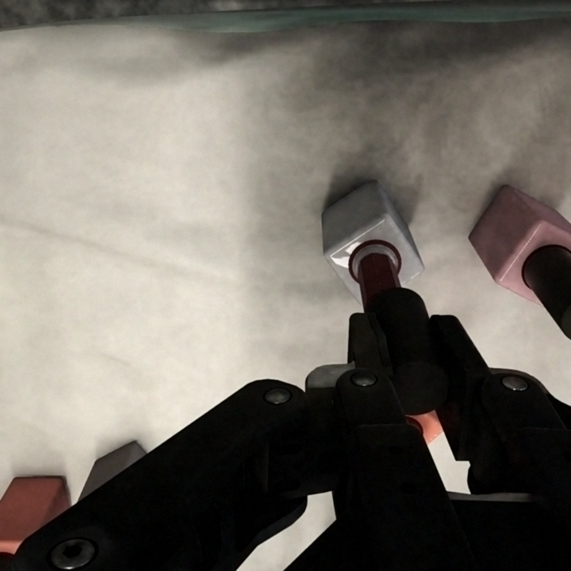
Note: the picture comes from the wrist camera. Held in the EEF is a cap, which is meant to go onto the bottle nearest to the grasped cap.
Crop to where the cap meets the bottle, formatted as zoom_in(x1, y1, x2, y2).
zoom_in(310, 230, 490, 410)
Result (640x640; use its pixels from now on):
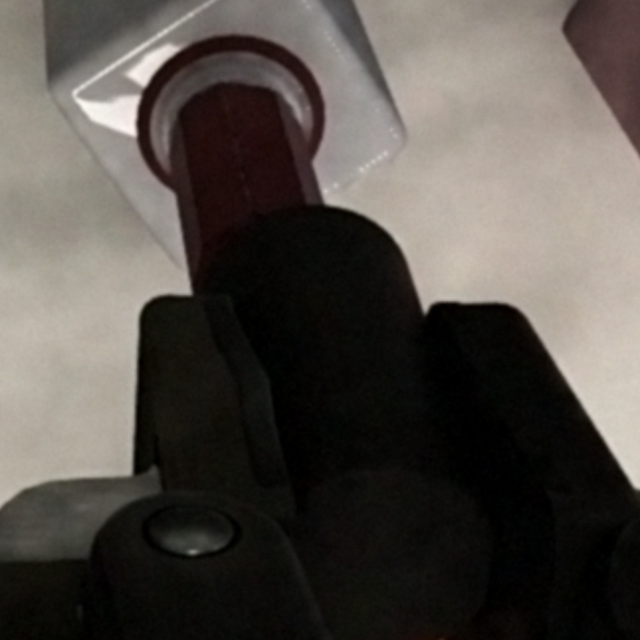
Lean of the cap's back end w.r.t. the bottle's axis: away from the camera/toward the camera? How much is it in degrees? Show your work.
Leading end at (305, 292)
30 mm back along its center line: (363, 525)
If it were straight, that would be at (360, 501)
The difference has a component of 25.0 px away from the camera
At about 12.15 px/mm, that's 25.0 / 12.15 = 2.1 mm
Its back end leans asin(2.1 / 30) = 4° that way, so its leading end points toward the camera
Answer: Away, 4°
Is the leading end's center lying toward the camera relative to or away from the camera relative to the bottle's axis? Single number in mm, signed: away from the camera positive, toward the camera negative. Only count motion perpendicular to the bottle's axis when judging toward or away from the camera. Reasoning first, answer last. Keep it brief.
Leading end at (305, 292), bottle at (266, 278)
Gap along the axis ≈ 7.2 mm
Pushed straight on, it lands at (294, 252)
Its miss has a component of 19.3 px toward the camera
Scale that way ≈ 10.53 px/mm
Offset = 19.3 / 10.53 = 1.8 mm
Answer: -1.8
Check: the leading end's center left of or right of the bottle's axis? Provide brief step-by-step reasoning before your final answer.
Leading end at (305, 292), bottle at (266, 278)
Gap along the axis ≈ 7.2 mm
Pushed straight on, it lands at (294, 252)
Its miss has a component of 33.2 px right
Scale that way ≈ 12.09 px/mm
Offset = 33.2 / 12.09 = 2.7 mm
Answer: Right
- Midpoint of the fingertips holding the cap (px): (318, 413)
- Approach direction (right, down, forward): [0.03, -0.44, 0.90]
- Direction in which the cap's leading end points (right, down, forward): [0.02, -0.50, 0.87]
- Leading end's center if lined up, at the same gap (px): (276, 319)
